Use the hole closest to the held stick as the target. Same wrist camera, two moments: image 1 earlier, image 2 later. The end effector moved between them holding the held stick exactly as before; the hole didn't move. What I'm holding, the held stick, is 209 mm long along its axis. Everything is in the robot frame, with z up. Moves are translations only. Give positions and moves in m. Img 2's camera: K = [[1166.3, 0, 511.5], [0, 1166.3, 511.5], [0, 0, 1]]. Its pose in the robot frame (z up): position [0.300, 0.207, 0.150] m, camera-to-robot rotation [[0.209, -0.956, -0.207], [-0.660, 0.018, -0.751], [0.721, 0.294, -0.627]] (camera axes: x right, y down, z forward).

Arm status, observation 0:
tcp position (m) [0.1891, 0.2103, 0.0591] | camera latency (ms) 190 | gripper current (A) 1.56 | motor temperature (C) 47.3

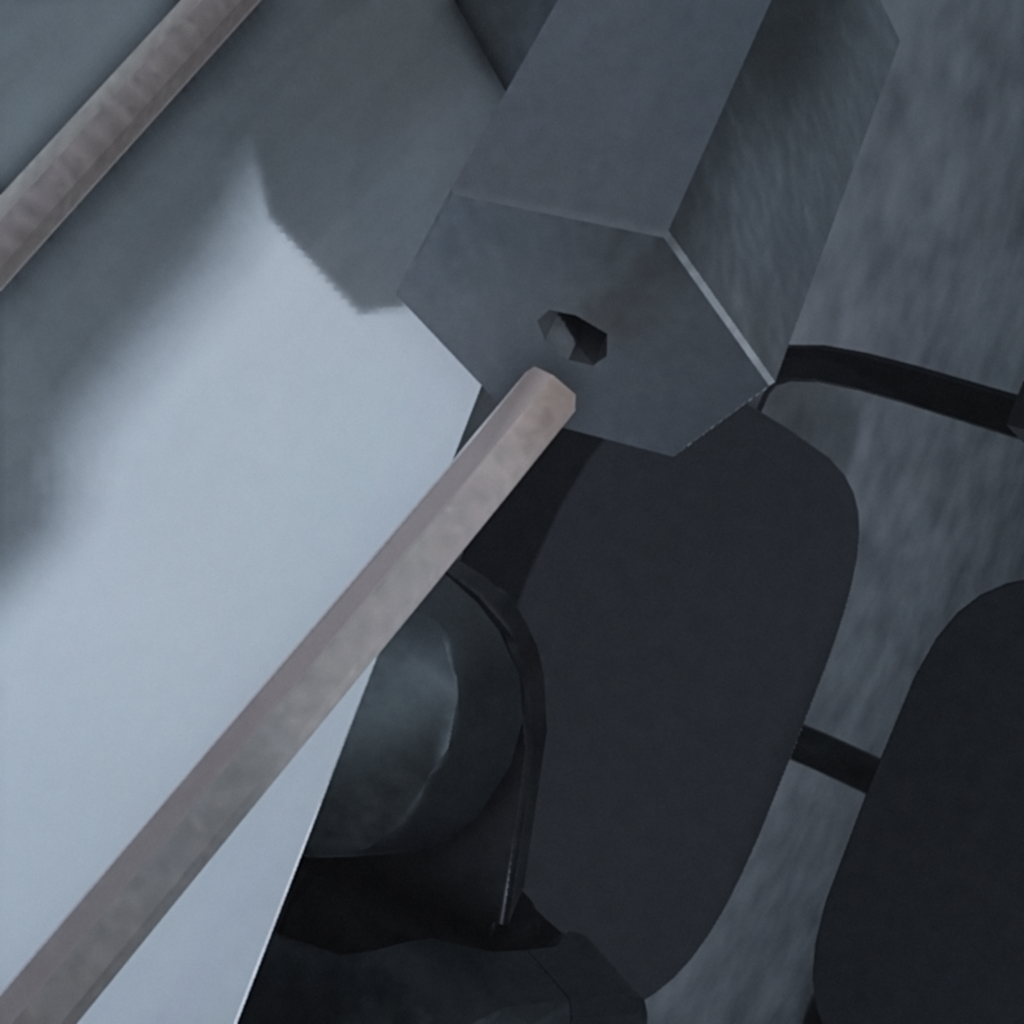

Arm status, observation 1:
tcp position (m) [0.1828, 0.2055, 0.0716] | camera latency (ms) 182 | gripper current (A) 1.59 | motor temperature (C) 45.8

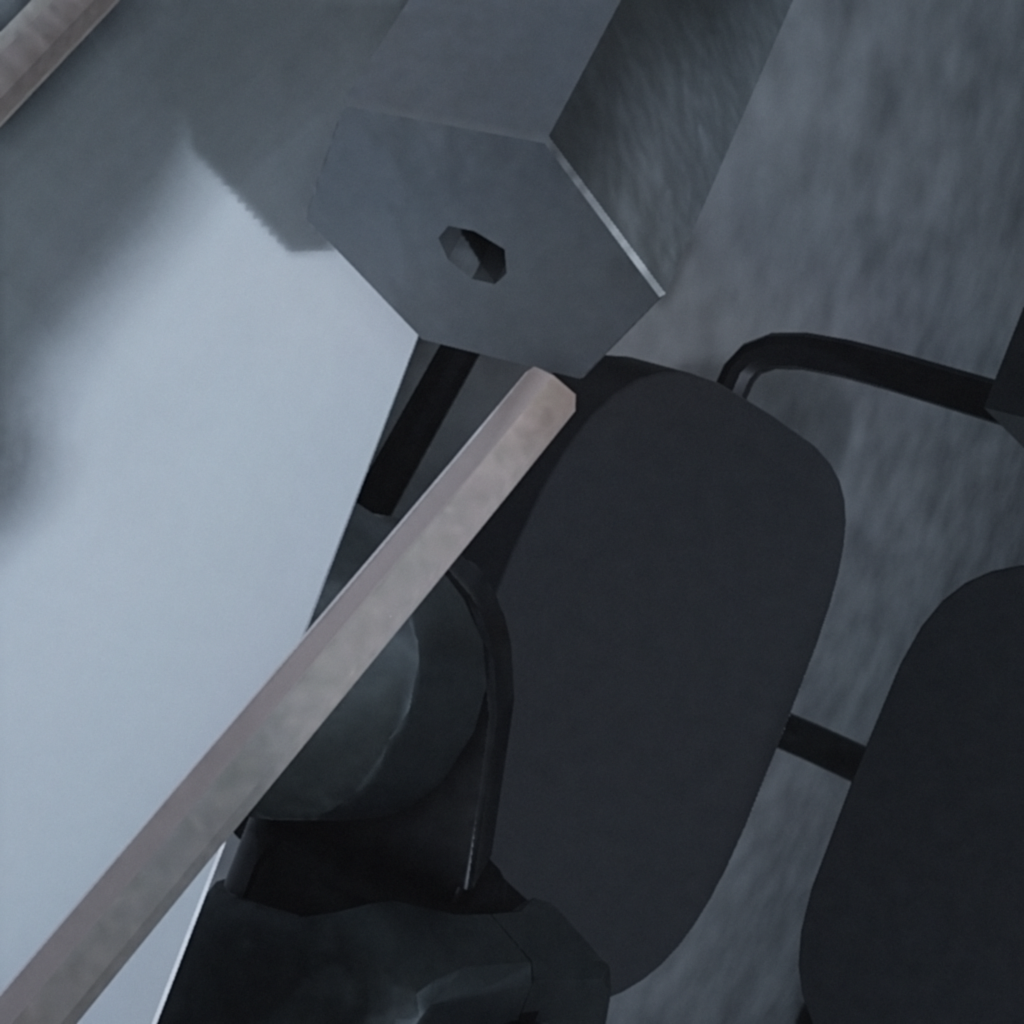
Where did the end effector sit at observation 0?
[0.1891, 0.2103, 0.0591]
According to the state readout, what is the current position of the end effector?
[0.1828, 0.2055, 0.0716]
